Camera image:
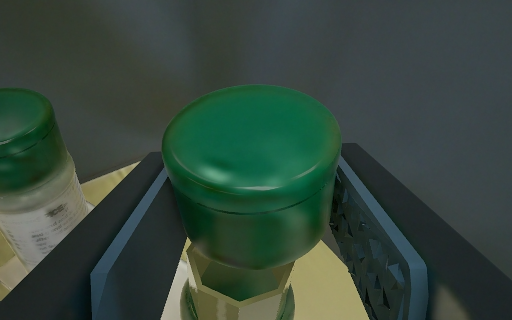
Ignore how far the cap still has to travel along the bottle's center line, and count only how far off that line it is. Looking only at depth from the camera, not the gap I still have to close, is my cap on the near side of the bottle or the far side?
It's on the far side.
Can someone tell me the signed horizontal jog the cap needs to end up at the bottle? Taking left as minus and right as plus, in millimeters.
-2.4 mm
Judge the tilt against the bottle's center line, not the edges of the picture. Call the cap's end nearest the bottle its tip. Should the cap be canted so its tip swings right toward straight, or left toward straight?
Left
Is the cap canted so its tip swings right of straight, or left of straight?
Right
